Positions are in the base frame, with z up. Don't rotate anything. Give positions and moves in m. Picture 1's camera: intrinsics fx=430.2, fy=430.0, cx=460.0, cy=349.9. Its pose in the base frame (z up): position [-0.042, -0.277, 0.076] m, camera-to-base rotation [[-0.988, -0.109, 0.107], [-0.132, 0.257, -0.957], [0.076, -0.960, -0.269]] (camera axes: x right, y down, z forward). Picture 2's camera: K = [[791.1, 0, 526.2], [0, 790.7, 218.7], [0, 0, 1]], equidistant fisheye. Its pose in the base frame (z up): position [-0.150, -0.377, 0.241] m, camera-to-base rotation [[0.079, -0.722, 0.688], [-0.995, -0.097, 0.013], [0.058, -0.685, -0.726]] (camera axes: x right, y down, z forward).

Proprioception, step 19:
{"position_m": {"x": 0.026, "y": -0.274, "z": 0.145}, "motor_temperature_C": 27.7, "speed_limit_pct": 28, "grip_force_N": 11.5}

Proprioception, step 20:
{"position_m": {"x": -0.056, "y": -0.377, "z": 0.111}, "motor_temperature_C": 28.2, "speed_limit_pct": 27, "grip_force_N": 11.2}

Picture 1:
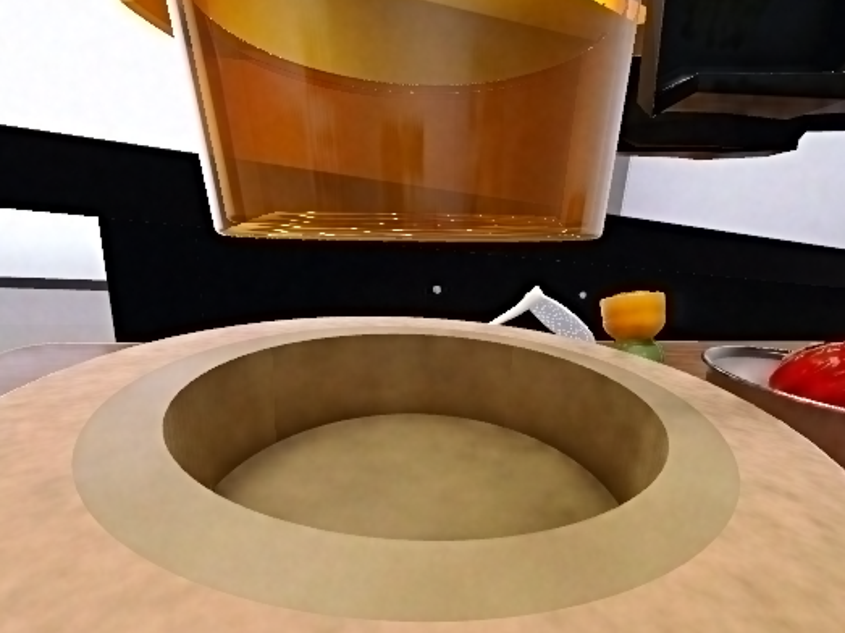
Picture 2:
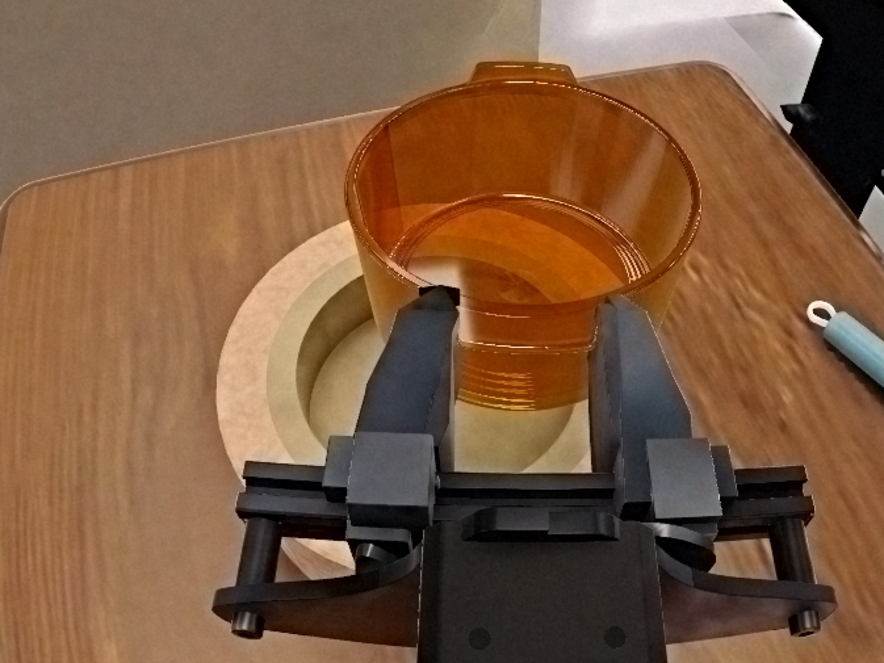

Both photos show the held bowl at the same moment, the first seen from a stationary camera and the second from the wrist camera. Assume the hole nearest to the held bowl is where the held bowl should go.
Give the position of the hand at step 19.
{"x": 0.026, "y": -0.274, "z": 0.145}
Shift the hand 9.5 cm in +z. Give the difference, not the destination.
{"x": 0.000, "y": 0.000, "z": 0.095}
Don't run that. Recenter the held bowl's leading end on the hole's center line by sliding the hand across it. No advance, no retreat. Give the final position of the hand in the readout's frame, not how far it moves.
{"x": -0.065, "y": -0.356, "z": 0.111}
